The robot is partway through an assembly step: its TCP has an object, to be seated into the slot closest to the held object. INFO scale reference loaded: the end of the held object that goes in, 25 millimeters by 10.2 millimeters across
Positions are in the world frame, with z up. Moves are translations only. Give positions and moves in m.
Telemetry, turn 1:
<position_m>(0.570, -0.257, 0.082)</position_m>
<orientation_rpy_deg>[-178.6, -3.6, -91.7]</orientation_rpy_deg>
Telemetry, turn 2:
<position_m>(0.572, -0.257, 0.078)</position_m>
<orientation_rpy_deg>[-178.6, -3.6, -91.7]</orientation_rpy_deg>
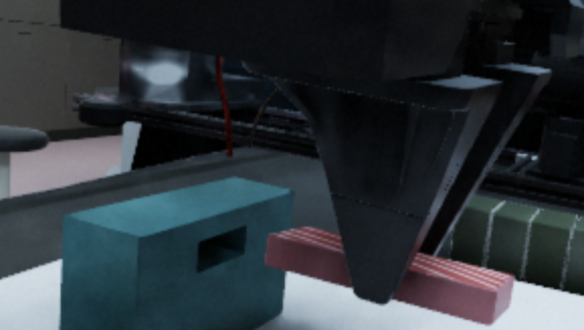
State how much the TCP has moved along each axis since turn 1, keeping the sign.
(0.002, 0.000, -0.004)
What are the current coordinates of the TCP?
(0.572, -0.257, 0.078)
